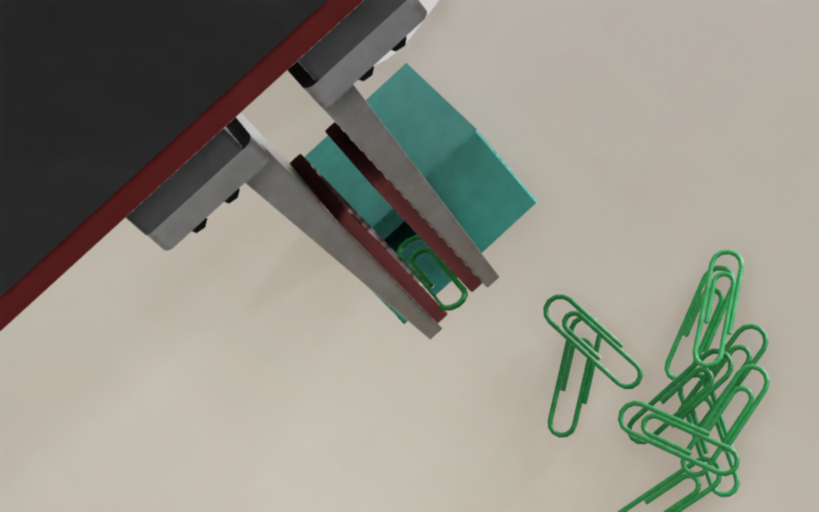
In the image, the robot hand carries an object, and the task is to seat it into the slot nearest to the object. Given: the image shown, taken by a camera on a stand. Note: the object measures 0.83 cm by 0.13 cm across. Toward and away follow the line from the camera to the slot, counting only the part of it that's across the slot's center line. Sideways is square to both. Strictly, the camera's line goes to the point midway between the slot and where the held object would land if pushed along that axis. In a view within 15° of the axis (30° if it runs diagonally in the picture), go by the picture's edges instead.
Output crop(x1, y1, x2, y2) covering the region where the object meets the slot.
crop(330, 170, 480, 320)
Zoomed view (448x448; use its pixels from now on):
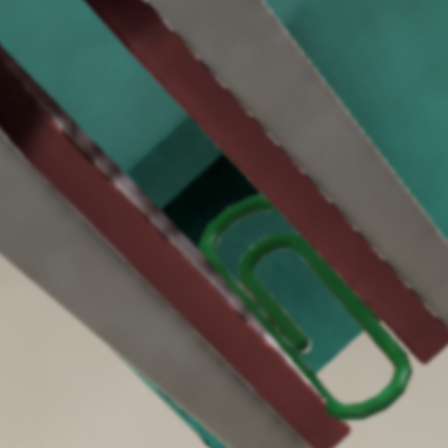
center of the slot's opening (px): [194, 215]
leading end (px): [228, 210]
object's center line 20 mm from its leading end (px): [335, 335]
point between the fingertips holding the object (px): [315, 313]
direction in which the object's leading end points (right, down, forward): [-0.38, -0.45, 0.81]
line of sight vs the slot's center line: 37 degrees
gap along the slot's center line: 2 mm
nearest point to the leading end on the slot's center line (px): [207, 230]
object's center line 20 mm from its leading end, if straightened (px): [341, 338]
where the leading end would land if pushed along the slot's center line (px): [215, 196]

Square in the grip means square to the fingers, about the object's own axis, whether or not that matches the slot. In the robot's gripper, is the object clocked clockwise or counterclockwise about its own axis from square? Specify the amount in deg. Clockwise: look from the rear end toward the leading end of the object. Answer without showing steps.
10 degrees clockwise

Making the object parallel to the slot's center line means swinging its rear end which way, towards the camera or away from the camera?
away

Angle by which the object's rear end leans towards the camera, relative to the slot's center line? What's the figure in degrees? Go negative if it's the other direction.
2

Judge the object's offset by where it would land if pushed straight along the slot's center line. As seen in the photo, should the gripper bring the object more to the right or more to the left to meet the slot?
It should bring it more to the left.

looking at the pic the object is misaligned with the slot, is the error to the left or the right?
to the right

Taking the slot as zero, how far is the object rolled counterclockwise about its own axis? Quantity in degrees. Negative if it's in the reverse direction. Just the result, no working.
-10

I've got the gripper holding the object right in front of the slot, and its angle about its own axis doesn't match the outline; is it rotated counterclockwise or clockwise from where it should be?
It's rotated 10° clockwise from where it should be.
